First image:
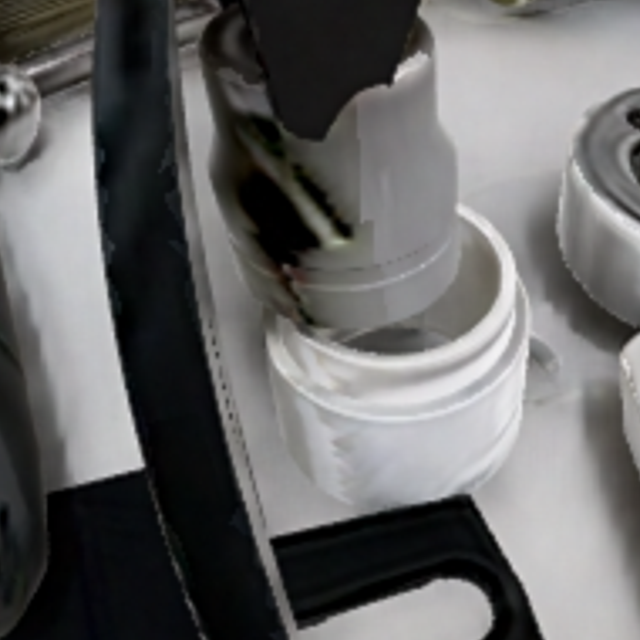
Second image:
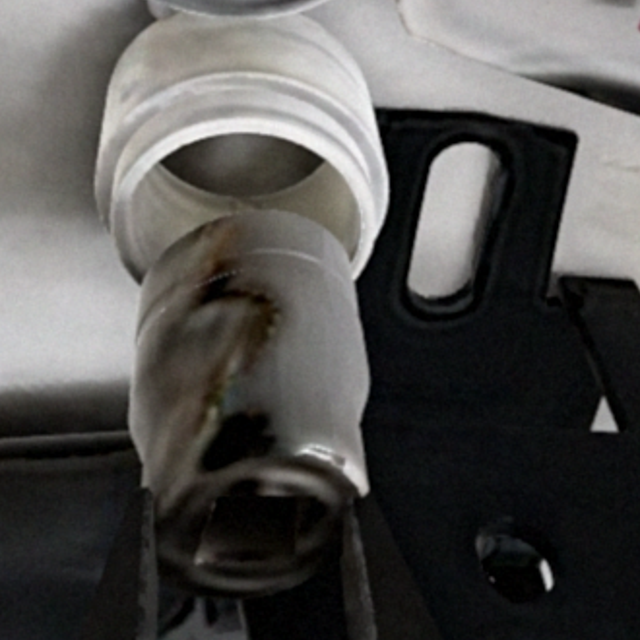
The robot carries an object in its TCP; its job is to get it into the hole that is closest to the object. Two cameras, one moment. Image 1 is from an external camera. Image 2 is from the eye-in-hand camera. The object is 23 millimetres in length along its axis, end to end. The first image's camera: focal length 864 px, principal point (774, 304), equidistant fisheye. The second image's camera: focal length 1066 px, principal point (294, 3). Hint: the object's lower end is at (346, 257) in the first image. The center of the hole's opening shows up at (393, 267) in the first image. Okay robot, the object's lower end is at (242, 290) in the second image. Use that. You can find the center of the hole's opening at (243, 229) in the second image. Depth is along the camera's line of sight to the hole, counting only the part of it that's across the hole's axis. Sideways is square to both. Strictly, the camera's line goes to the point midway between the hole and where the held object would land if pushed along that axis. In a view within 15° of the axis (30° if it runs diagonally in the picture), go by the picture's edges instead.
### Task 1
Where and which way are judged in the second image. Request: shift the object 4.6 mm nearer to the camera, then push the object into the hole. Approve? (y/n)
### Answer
No. Tilt the object's rear end 4.0° nearer to the camera, pivoting on its leading end. Then make that move, and slide it straight in.
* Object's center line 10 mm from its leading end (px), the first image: (338, 165)
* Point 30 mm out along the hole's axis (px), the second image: (261, 513)
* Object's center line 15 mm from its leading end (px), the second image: (249, 429)
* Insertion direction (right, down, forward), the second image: [-0.08, -0.43, 0.90]
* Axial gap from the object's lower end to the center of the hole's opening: 2.7 mm
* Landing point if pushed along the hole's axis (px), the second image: (241, 270)
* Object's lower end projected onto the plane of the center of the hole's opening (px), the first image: (347, 279)
